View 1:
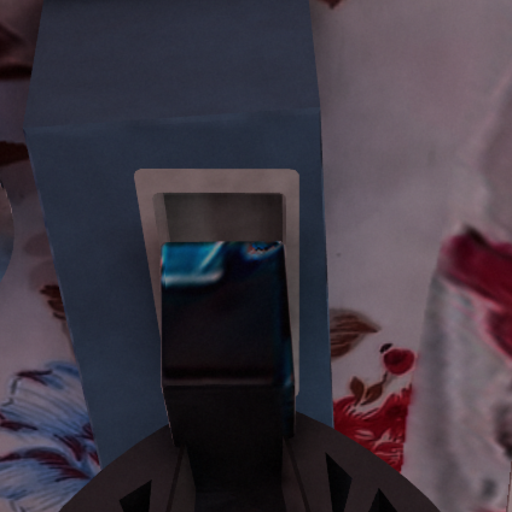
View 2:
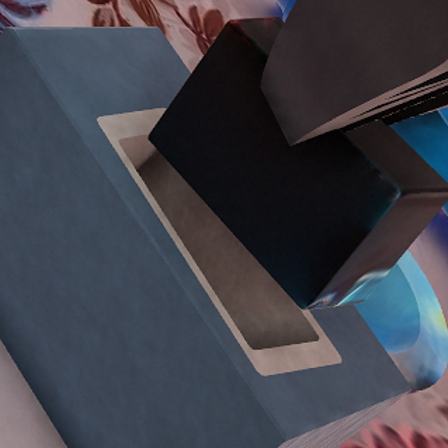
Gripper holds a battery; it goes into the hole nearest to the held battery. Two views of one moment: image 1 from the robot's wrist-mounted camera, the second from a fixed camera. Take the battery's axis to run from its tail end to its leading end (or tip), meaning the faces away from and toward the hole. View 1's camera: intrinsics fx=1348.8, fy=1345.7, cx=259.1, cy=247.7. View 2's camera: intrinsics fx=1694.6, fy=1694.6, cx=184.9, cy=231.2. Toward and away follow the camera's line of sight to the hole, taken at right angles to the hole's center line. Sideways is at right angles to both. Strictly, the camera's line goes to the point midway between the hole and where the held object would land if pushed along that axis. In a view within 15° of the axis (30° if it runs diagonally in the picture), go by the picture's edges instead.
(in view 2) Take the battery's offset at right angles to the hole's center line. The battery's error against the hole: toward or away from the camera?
Toward
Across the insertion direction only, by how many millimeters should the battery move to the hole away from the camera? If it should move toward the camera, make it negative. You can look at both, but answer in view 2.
+0.8 mm
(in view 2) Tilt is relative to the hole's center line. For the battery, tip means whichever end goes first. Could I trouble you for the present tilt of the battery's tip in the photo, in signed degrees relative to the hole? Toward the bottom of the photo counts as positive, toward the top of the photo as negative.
+9°
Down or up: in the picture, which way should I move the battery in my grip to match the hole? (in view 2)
up
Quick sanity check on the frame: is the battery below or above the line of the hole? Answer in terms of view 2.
Below
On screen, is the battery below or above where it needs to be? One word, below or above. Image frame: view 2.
below
